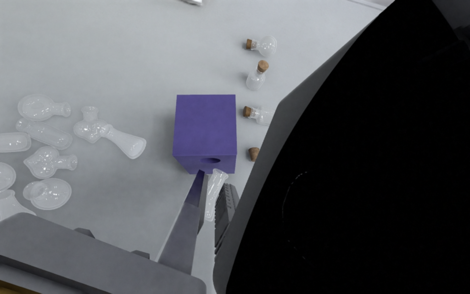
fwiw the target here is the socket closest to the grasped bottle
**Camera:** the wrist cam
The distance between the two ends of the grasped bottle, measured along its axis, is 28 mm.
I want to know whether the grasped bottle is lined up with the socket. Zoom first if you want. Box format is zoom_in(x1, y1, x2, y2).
zoom_in(180, 130, 280, 230)
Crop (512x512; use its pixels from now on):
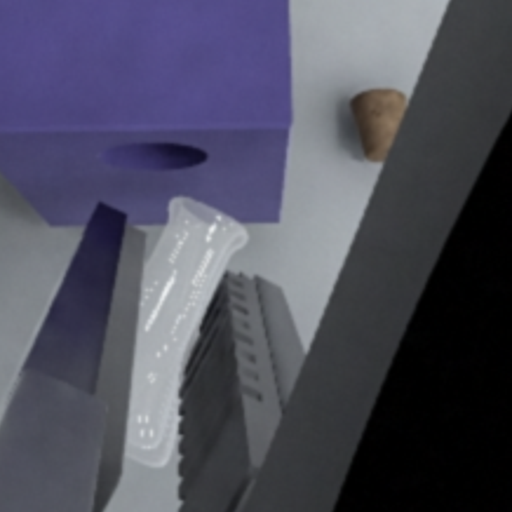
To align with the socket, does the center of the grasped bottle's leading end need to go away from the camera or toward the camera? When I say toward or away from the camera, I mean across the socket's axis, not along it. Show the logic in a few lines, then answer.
Leading end at [211, 215], socket at [153, 157]
Gap along the axis ≈ 4.6 mm
Pushed straight in, it lands at [211, 178]
Its miss has a component of 21.4 px away from the camera
Scale that way ≈ 2.15 px/mm
Offset = 21.4 / 2.15 = 10.0 mm
Answer: Toward
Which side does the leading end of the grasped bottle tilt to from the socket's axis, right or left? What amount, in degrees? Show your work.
Leading end at [211, 215]
10 mm back along its center line: [173, 291]
If it were straight, that would be at [211, 300]
The difference has a component of 38.4 px left
At about 8.64 px/mm, that's 38.4 / 8.64 = 4.4 mm
Its rear end leans asin(4.4 / 10) = 26° that way, so its leading end points right
Answer: Right, 26°
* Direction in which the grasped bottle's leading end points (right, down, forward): [0.42, -0.83, 0.37]
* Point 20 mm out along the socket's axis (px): [150, 340]
